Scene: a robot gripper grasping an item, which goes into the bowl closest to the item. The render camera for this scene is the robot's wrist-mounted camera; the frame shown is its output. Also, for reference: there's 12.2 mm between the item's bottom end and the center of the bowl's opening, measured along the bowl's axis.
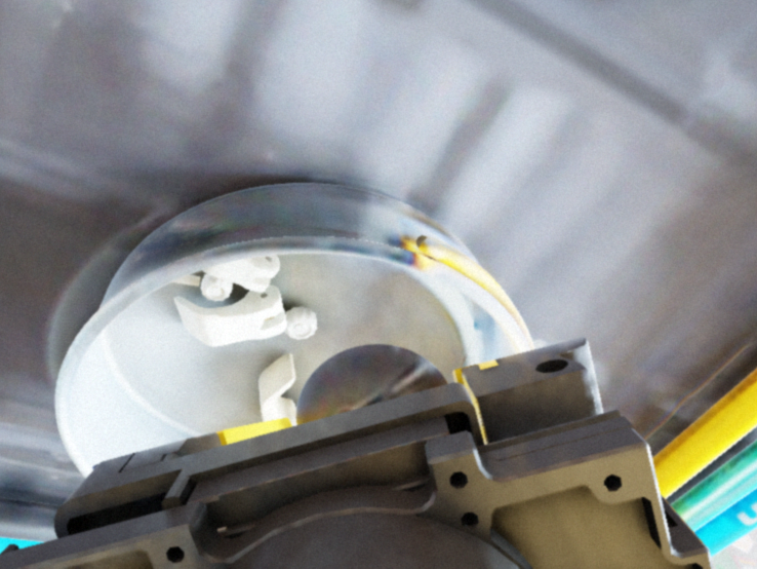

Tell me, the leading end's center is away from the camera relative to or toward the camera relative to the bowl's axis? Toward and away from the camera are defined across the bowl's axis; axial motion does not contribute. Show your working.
Leading end at (376, 416), bowl at (308, 433)
Gap along the axis ≈ 12.2 mm
Pushed straight in, it lands at (372, 385)
Its miss has a component of 42.4 px toward the camera
Scale that way ≈ 1.99 px/mm
Offset = 42.4 / 1.99 = 21.3 mm
Answer: Toward
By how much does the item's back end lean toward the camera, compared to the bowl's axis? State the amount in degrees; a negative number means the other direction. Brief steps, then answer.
If it were straight, the item would be seen about 52° from end-on
It's seen about 31° from end-on
Its back end leans 52 - 31 = 21° toward the camera, so its leading end points away from the camera
Answer: 21
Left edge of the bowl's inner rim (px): (77, 453)
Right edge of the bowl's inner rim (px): (525, 414)
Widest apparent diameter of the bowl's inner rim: 460 px
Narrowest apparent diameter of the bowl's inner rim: 292 px
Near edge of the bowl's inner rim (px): (287, 254)
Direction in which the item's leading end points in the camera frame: [-0.05, -0.31, 0.95]
